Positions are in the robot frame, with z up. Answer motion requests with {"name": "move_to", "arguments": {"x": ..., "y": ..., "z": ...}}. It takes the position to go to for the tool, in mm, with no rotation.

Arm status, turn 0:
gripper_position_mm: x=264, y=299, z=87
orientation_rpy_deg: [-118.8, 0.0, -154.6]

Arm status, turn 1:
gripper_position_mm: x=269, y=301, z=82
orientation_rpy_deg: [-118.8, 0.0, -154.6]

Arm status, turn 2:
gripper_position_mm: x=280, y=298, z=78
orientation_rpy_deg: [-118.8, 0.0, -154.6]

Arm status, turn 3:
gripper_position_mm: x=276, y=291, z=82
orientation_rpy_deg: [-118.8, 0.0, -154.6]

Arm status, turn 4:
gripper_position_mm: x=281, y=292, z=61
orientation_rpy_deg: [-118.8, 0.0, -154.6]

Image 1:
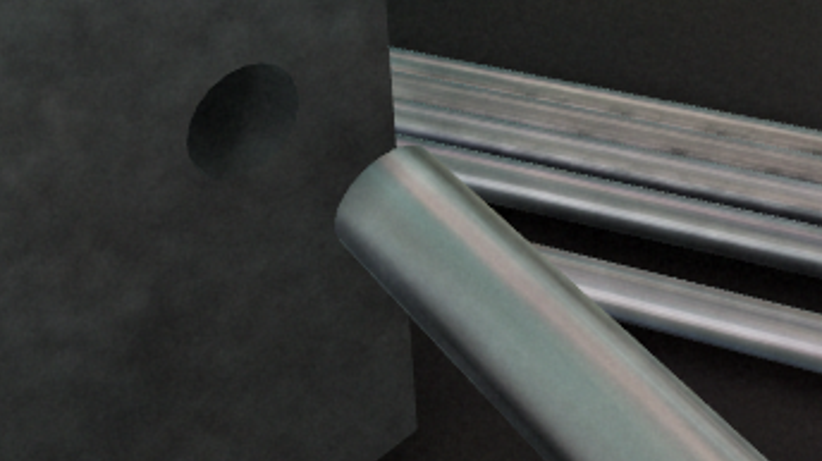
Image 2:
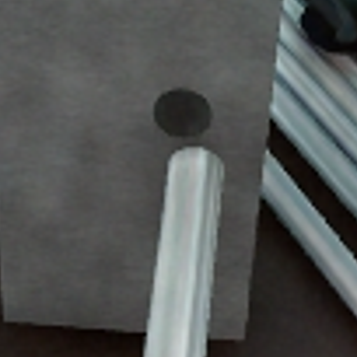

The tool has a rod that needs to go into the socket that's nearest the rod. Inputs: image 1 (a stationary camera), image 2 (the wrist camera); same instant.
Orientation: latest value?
[-118.8, 0.0, -154.6]

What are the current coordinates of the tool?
x=281, y=292, z=61

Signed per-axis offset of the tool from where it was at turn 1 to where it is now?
x=12, y=-9, z=-21
